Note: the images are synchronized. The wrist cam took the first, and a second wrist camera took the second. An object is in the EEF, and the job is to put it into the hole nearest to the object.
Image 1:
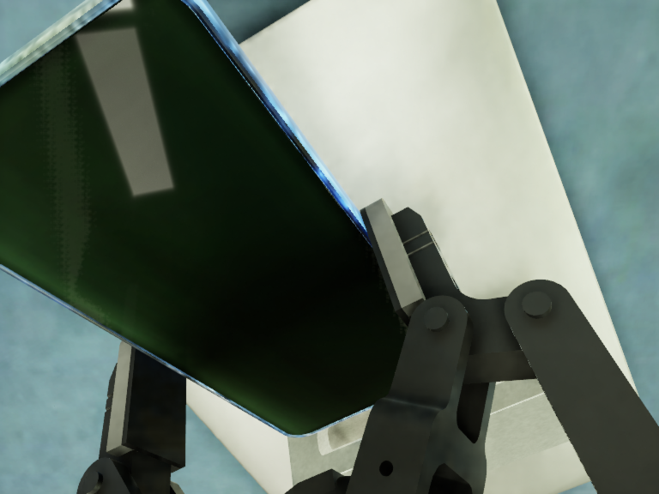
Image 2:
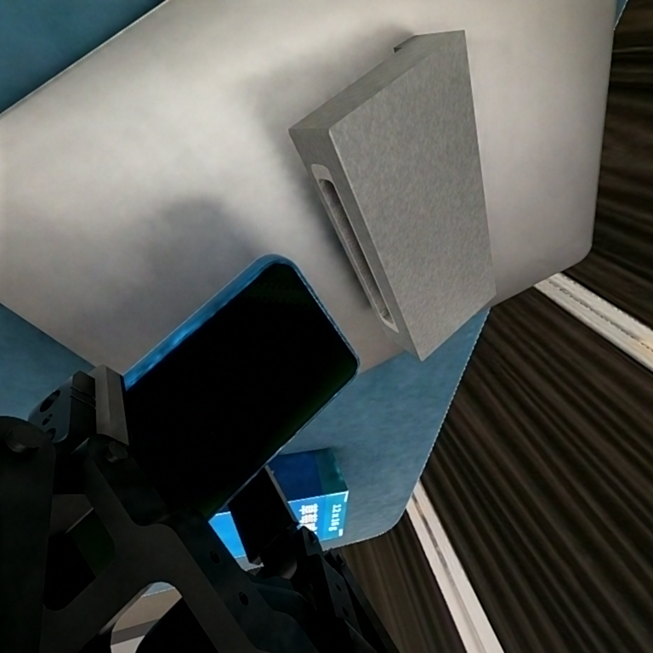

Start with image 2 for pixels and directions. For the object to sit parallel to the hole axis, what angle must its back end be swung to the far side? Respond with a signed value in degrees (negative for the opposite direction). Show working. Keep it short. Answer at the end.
Leading end at (328, 313)
50 mm back along its center line: (237, 397)
If it were straight, that would be at (233, 392)
The difference has a component of 0.2 px to the near side
At about 0.51 px/mm, that's 0.2 / 0.51 = 0.4 mm
Its back end leans asin(0.4 / 50) = 0° that way
Answer: 0
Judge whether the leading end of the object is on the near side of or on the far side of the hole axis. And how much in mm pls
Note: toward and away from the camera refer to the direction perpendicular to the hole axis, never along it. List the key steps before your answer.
Image 2: leading end at (328, 313), hole at (361, 262)
Image 1: leading end at (375, 396), hole at (407, 405)
Let g be the gap along the axis, d the offset away from image 2's camera, and s the offset downward in image 2
s ≈ 7.5 mm
In image 2 it looks 23.6 mm out along the axis: 0.94 g + 0.33 d - 0.01 s = 23.6
In image 1 it looks 10.4 mm out along the axis: 0.5 g + 0.83 d - 0.24 s = 10.4
Solving: g = 25.4 mm, d = -0.6 mm
Answer: 0.6 mm to the near side
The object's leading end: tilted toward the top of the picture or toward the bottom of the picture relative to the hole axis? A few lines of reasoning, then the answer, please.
Leading end at (328, 313)
50 mm back along its center line: (237, 397)
If it were straight, that would be at (233, 392)
The difference has a component of 6.8 px toward the bottom of the picture
At about 2.51 px/mm, that's 6.8 / 2.51 = 2.7 mm
Its back end leans asin(2.7 / 50) = 3° that way, so its leading end points toward the top of the picture
Answer: Up
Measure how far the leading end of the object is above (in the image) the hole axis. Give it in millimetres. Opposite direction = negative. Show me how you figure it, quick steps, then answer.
Leading end at (328, 313), hole at (361, 262)
Gap along the axis ≈ 25.4 mm
Pushed straight in, it lands at (373, 276)
Its miss has a component of 17.5 px toward the bottom of the picture
Scale that way ≈ 2.33 px/mm
Offset = 17.5 / 2.33 = 7.5 mm
Answer: -7.5
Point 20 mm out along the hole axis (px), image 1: (390, 386)
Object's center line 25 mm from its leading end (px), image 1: (347, 371)
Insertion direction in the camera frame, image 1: [0.45, 0.61, 0.66]
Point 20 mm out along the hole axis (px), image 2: (326, 291)
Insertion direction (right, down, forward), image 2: [0.76, -0.64, 0.14]
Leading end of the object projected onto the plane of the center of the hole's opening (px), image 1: (398, 421)
